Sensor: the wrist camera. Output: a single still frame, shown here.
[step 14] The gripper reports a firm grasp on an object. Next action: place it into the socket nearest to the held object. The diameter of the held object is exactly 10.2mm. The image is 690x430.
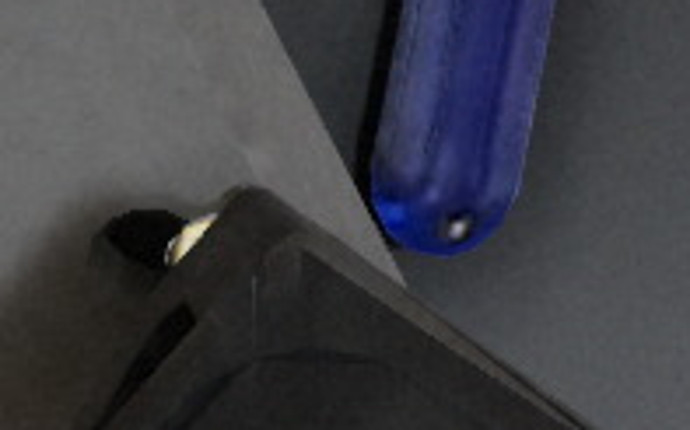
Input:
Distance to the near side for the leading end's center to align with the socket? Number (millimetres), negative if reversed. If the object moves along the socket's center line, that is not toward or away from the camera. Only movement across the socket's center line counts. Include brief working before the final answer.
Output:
Leading end at [225, 254], socket at [152, 264]
Gap along the axis ≈ 0.6 mm
Pushed straight in, it lands at [226, 250]
Its miss has a component of 27.0 px to the near side
Scale that way ≈ 9.88 px/mm
Offset = 27.0 / 9.88 = 2.7 mm
=> -2.7
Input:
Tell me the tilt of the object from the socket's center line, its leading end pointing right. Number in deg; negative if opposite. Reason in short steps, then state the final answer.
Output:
Leading end at [225, 254]
10 mm back along its center line: [222, 326]
If it were straight, that would be at [215, 321]
The difference has a component of 7.9 px right
At about 12.54 px/mm, that's 7.9 / 12.54 = 0.6 mm
Its back end leans asin(0.6 / 10) = 3° that way, so its leading end points left
=> -3
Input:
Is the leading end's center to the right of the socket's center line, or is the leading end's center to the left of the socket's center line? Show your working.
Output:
Leading end at [225, 254], socket at [152, 264]
Gap along the axis ≈ 0.6 mm
Pushed straight in, it lands at [226, 250]
Its miss has a component of 70.1 px right
Scale that way ≈ 11.85 px/mm
Offset = 70.1 / 11.85 = 5.9 mm
=> right
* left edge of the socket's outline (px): [87, 253]
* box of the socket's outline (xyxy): [87, 209, 217, 318]
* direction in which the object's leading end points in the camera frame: [0.00, -0.61, 0.80]
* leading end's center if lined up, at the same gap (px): [151, 268]
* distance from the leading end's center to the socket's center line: 6.5 mm
